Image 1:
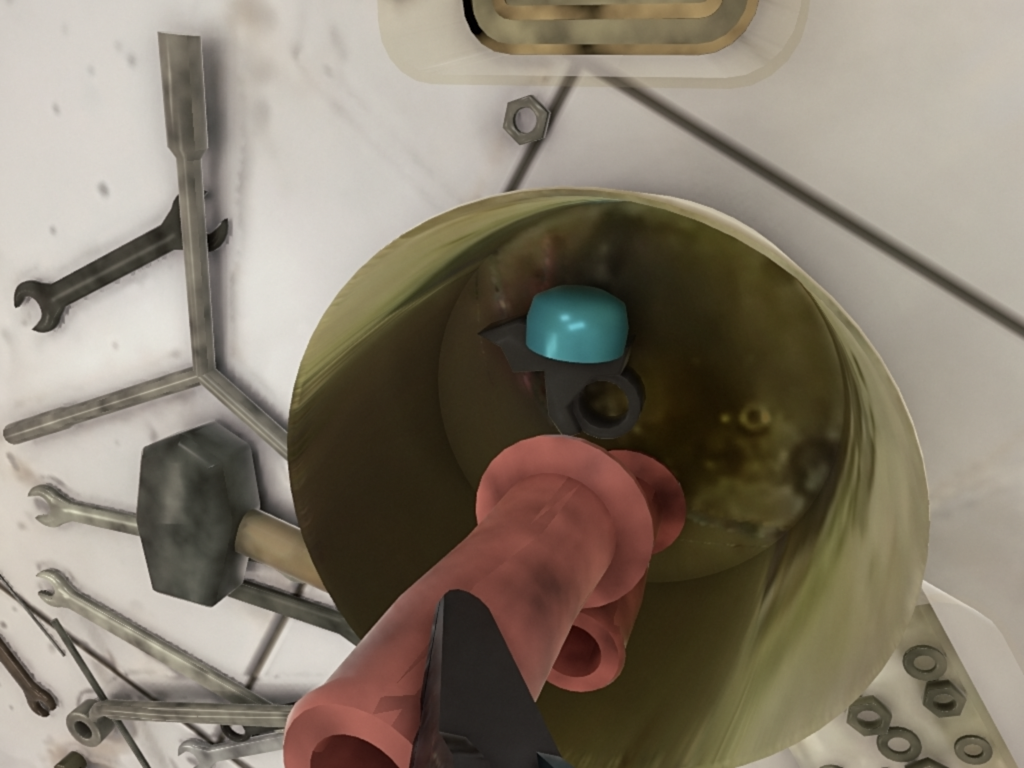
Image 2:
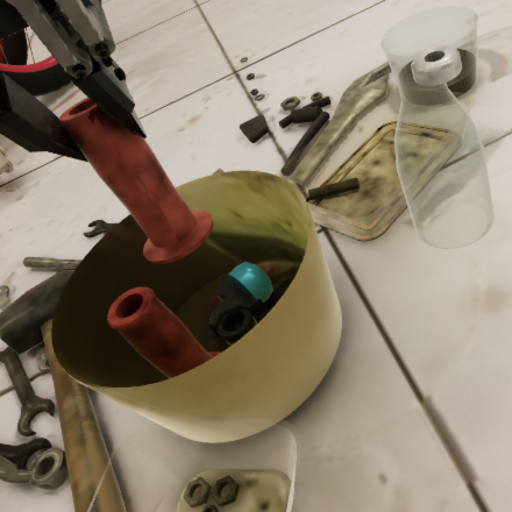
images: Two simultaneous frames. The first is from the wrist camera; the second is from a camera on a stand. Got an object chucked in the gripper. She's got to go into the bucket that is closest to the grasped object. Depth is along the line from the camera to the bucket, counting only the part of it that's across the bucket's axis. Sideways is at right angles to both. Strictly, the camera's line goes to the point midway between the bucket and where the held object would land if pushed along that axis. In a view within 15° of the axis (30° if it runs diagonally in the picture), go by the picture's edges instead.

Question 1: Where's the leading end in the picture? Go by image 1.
(564, 519)
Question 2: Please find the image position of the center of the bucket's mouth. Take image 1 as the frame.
(568, 518)
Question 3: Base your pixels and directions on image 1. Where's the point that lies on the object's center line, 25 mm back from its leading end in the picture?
(525, 570)
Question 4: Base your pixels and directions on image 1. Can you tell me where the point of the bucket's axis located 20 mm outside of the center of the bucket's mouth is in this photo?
(548, 559)
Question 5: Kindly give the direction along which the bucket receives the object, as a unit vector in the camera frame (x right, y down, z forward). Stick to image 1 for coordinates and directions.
[0.31, -0.33, 0.89]
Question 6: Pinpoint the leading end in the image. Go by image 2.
(180, 238)
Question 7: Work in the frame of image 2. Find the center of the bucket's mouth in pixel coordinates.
(180, 261)
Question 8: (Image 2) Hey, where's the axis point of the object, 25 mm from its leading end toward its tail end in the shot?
(156, 204)
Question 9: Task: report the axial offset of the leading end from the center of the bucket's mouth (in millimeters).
14
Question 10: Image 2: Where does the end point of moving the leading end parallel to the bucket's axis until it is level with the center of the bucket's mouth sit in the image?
(192, 253)
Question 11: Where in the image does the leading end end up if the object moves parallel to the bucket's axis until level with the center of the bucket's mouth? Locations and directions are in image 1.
(578, 492)
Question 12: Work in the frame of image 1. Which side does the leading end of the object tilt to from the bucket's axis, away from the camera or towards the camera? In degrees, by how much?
0.8 degrees away
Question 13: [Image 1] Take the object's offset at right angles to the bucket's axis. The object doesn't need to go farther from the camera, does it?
Yes, it does.
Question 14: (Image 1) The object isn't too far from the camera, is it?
No, it isn't.
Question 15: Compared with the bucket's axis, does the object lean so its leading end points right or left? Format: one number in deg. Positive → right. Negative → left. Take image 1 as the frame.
5.3
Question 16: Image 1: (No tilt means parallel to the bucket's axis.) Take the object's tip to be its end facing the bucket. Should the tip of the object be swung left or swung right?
It should be swung left.
